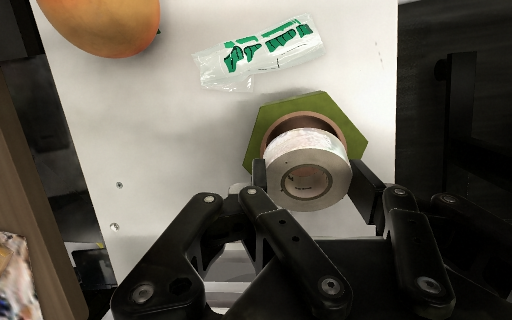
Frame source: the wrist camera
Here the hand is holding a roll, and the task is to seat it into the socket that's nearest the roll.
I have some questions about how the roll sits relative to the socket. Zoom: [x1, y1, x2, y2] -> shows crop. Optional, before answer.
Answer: [240, 110, 390, 260]
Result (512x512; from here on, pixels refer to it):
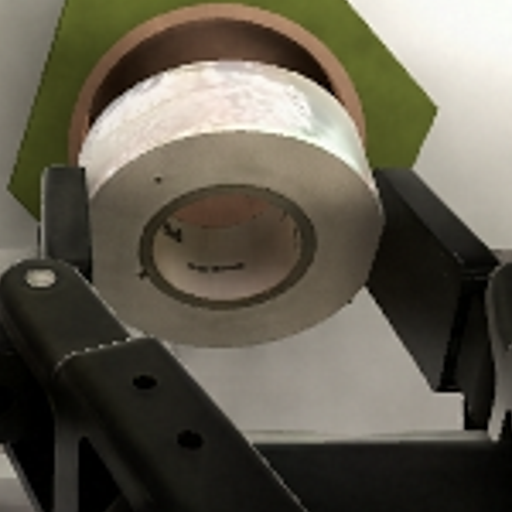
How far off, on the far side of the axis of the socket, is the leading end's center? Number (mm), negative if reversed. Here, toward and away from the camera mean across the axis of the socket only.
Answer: 0
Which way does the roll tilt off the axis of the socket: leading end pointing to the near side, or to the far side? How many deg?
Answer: 23 degrees to the near side
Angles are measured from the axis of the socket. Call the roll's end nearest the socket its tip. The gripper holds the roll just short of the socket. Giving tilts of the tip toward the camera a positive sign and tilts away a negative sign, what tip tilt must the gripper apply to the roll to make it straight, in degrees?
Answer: -23°
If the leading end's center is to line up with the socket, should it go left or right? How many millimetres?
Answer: 0 mm
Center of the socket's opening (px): (214, 151)
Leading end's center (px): (217, 178)
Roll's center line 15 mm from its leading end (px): (224, 231)
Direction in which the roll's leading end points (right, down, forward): [0.06, -0.64, 0.77]
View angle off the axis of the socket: 15 degrees
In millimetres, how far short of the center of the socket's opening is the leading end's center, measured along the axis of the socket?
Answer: Can't tell exactly from this far: probably 18 to 39 mm. A closer look would help.
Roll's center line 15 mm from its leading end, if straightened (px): (221, 202)
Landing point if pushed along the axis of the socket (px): (212, 150)
